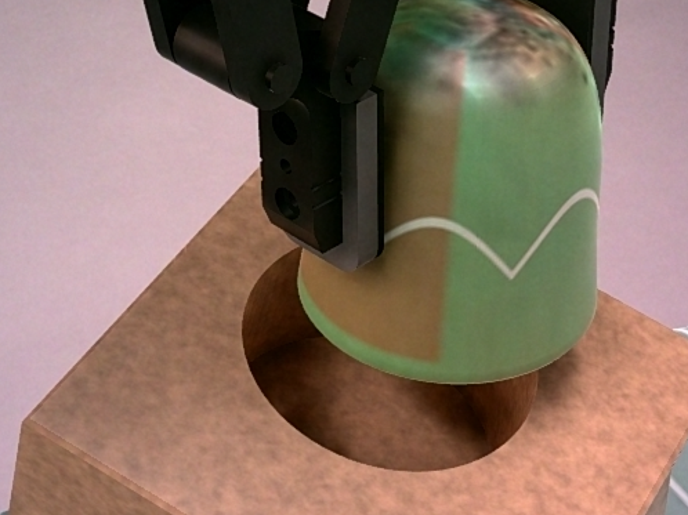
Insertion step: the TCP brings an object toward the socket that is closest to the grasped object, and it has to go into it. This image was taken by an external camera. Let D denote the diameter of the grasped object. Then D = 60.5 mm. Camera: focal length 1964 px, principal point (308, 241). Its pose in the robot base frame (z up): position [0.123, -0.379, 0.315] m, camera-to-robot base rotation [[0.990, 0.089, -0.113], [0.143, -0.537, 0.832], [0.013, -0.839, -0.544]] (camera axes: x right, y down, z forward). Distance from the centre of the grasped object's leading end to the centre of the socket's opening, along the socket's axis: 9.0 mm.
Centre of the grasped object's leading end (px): (446, 288)
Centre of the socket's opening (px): (391, 346)
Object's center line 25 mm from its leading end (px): (454, 187)
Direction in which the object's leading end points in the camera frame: [-0.02, 0.80, 0.60]
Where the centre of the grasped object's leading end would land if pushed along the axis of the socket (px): (436, 316)
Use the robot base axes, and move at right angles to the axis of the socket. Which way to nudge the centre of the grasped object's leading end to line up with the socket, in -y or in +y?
-y
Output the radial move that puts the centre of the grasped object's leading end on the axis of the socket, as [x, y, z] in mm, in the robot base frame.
[-8.1, -11.0, -0.7]
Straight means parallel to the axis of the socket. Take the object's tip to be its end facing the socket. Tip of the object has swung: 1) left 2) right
2
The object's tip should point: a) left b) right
a
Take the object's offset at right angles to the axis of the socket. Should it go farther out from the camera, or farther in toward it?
Farther in toward the camera, 12.0 mm.
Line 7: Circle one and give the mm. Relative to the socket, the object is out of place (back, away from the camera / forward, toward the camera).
Back, away from the camera, 12.0 mm
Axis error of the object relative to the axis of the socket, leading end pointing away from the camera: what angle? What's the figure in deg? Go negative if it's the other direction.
-7
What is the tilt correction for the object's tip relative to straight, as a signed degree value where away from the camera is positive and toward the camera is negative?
+7°
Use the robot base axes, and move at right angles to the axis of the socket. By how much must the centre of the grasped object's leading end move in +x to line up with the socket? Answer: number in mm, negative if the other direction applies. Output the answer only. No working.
-8.1
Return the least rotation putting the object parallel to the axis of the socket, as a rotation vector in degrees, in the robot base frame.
[9, 12, 1]
